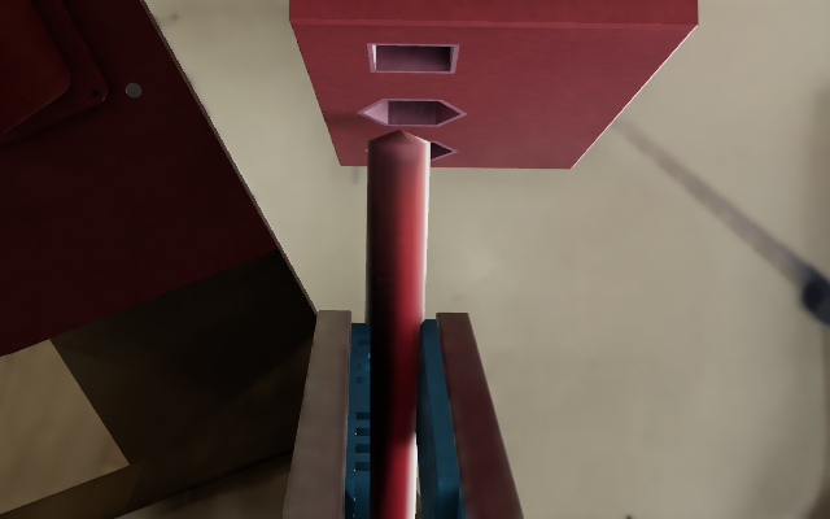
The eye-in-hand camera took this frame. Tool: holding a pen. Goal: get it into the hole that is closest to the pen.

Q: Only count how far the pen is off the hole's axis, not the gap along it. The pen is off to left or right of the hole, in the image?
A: Left
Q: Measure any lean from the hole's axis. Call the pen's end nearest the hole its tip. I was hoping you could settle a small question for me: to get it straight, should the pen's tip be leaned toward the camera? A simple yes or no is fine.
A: No
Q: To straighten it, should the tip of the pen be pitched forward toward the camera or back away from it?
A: The tip should be pitched back away from the camera.
